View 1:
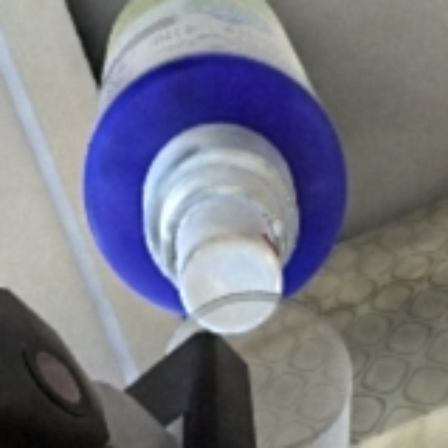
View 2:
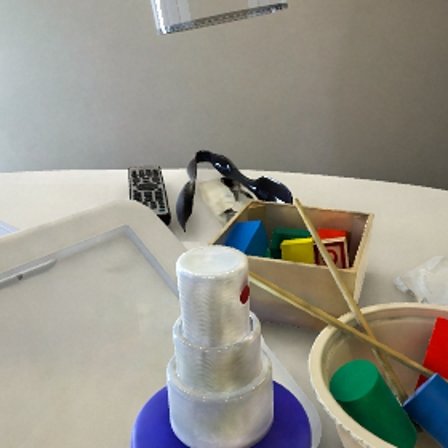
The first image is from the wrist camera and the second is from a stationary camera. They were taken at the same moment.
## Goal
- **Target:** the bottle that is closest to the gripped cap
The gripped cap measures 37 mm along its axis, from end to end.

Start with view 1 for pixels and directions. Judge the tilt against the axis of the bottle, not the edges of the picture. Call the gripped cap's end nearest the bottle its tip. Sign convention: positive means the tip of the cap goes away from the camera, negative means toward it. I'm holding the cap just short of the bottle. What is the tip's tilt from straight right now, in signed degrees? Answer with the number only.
-5.7
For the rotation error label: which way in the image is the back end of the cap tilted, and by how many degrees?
Left, 8.3°
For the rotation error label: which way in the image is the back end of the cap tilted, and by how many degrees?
Left, 8.3°
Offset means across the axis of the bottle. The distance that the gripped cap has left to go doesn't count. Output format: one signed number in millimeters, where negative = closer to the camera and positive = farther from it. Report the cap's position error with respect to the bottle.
-4
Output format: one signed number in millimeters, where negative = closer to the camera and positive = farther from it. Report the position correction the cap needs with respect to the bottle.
4
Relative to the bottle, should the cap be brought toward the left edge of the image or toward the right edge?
It should be brought toward the left edge.
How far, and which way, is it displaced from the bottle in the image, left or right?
1 mm right
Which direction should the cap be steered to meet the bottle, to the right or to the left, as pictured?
It should be steered to the left.
